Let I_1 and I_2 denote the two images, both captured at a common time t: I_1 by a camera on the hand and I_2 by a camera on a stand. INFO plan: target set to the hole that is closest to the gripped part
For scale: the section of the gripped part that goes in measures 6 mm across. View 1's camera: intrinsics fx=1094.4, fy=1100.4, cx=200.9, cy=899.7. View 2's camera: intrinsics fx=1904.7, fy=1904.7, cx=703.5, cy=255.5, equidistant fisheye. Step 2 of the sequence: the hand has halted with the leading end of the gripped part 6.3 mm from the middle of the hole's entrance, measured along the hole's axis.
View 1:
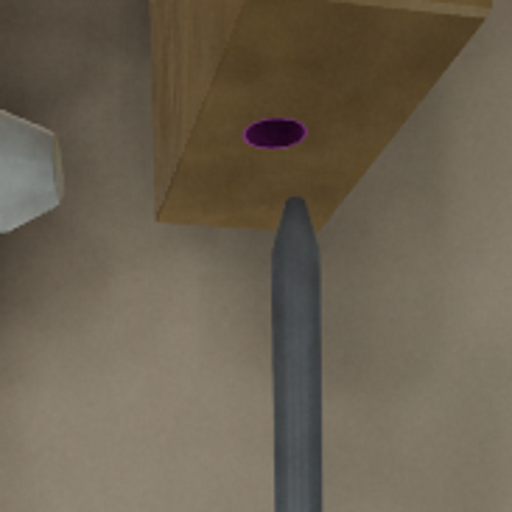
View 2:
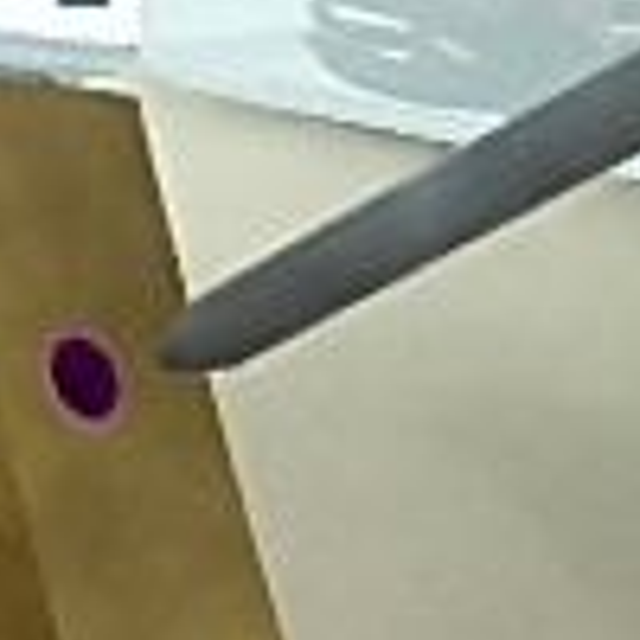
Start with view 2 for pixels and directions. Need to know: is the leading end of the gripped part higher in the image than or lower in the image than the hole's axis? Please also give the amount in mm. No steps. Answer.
1.7 mm lower
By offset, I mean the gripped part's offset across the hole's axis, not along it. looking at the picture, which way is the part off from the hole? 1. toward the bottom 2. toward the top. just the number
1
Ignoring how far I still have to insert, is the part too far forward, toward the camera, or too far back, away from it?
It's too far back.
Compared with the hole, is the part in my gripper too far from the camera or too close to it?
It's too far from the camera.
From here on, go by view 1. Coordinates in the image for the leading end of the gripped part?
(295, 199)
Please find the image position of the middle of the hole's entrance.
(275, 133)
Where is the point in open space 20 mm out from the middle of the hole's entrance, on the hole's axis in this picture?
(275, 322)
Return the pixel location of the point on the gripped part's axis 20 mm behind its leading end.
(297, 381)
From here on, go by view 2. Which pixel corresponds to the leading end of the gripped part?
(165, 360)
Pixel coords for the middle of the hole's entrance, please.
(84, 378)
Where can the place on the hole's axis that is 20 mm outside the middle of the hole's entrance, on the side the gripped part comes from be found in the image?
(264, 280)
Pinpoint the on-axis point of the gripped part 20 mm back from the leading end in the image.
(356, 255)
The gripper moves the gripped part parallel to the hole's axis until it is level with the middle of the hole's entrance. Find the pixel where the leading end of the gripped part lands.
(112, 388)
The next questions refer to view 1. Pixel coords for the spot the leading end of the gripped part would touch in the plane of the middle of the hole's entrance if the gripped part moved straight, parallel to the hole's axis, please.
(295, 139)
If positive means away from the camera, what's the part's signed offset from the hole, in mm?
+1.6 mm
